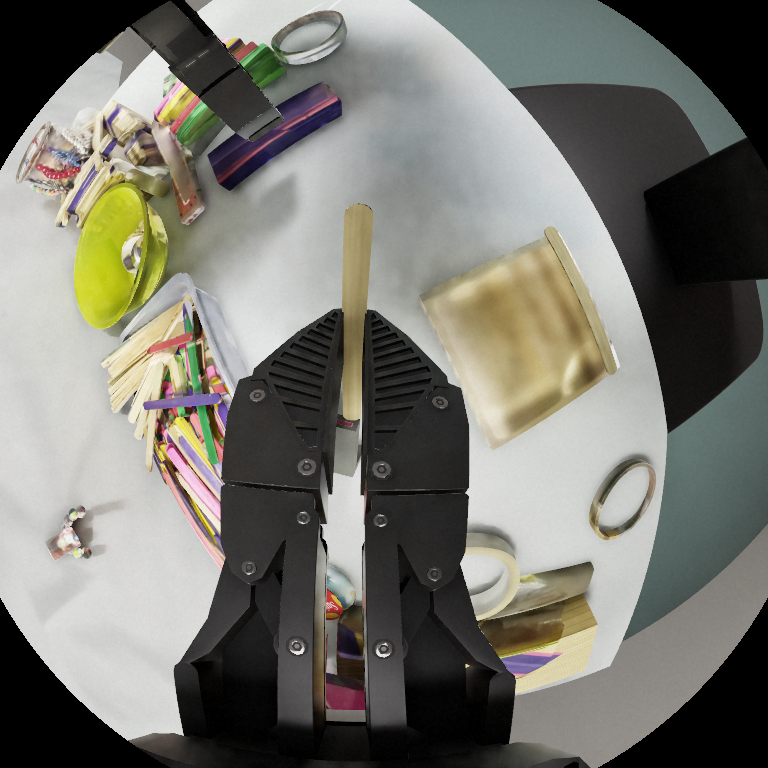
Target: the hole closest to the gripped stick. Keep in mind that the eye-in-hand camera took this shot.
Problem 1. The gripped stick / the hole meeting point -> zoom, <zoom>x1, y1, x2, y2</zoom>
<zoom>290, 360, 390, 460</zoom>
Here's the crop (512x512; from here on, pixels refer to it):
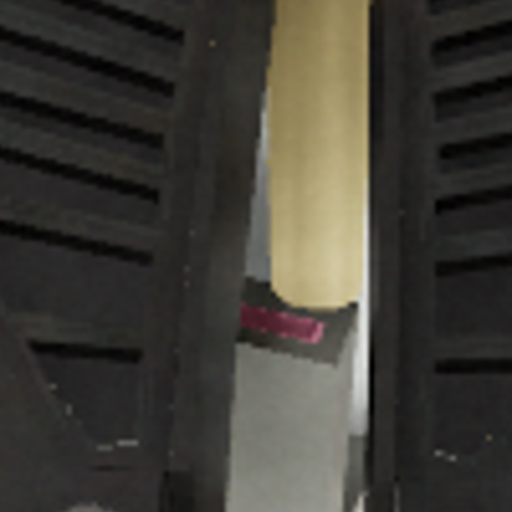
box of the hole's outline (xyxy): [216, 300, 317, 340]
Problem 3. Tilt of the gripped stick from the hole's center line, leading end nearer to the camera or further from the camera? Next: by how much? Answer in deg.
4.2° further
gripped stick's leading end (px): (317, 302)
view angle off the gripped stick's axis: 37.2°
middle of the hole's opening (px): (266, 320)
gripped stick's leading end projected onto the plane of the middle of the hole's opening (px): (316, 309)
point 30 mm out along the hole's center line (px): (273, 107)
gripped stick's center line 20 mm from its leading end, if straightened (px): (325, 166)
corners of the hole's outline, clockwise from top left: (223, 300), (317, 323), (311, 340), (216, 317)
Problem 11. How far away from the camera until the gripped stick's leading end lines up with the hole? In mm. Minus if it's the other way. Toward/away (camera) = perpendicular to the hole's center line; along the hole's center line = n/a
-1.9
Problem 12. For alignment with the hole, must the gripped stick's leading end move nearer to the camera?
yes
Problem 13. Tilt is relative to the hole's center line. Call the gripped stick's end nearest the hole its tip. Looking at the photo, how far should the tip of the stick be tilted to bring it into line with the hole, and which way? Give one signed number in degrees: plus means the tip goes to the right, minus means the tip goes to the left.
-1.8°
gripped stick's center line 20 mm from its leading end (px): (318, 177)
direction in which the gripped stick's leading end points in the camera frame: [-0.09, 0.69, 0.72]
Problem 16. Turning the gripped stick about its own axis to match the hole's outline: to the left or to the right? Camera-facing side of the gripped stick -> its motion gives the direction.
left
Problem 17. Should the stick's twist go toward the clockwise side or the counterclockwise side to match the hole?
clockwise
